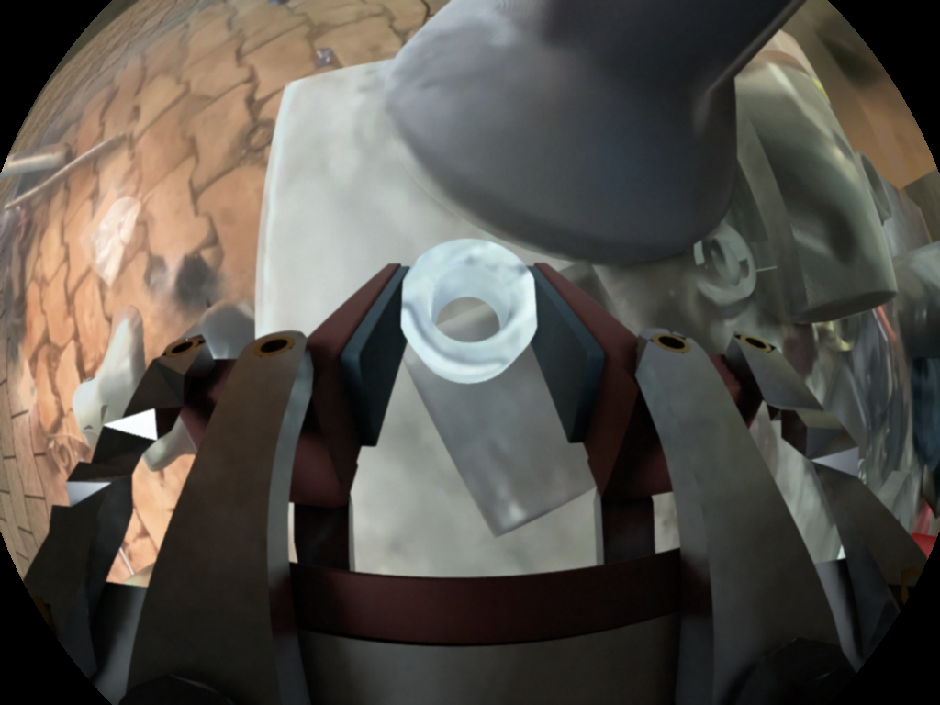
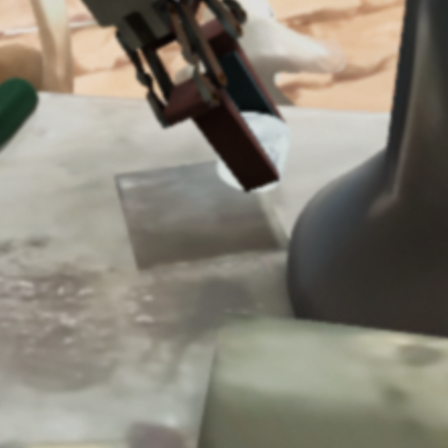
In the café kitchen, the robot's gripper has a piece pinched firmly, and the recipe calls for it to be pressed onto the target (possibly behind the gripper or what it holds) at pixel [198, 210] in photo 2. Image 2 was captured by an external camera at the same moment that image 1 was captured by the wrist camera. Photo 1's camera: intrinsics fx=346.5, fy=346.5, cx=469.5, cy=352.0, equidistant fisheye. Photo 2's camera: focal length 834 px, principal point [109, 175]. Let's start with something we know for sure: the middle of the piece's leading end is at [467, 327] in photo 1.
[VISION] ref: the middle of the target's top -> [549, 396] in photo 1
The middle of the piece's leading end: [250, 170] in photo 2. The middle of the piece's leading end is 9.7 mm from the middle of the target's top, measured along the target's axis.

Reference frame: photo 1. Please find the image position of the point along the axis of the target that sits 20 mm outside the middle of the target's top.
[565, 397]

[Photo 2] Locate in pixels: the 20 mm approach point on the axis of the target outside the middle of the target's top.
[199, 182]

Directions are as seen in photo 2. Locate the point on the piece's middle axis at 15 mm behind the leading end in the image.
[254, 149]

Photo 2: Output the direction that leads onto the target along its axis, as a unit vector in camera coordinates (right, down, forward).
[0.03, 0.79, 0.61]

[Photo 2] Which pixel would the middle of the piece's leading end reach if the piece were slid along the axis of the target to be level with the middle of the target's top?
[249, 183]

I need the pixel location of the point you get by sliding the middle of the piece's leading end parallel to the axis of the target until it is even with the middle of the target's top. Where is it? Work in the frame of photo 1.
[467, 332]

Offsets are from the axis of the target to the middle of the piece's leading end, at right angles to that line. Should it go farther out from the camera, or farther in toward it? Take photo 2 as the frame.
Farther in toward the camera, 26.8 mm.

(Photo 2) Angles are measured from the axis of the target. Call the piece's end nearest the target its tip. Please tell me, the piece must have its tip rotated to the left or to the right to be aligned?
To the right.

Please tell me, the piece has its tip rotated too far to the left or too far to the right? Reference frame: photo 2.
Too far to the left.

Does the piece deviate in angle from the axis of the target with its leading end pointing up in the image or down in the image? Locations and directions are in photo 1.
Down

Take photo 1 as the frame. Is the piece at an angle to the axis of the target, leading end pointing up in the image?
No
